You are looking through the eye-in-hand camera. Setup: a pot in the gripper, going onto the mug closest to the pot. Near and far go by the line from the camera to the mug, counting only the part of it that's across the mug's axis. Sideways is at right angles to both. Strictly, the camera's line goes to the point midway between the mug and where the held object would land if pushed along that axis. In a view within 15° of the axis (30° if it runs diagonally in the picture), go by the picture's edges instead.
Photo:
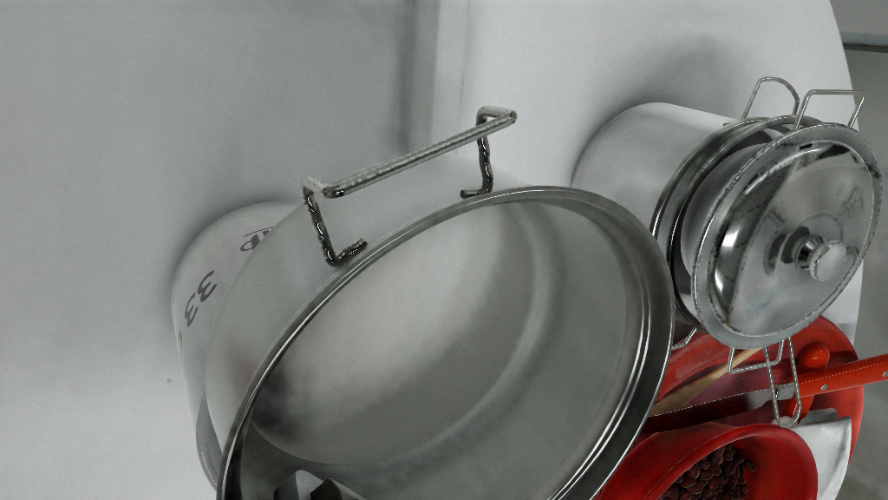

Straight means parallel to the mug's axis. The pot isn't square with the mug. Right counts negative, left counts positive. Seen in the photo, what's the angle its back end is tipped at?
-3°
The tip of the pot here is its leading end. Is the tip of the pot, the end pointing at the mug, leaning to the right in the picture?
No
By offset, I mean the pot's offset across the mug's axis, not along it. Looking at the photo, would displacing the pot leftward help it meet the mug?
Yes
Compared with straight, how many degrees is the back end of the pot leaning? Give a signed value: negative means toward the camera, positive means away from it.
+9°
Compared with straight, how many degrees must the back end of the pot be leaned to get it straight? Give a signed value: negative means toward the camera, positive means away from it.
-9°
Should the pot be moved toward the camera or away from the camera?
away from the camera
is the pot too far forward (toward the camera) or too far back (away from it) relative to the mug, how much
too far forward, 40 mm
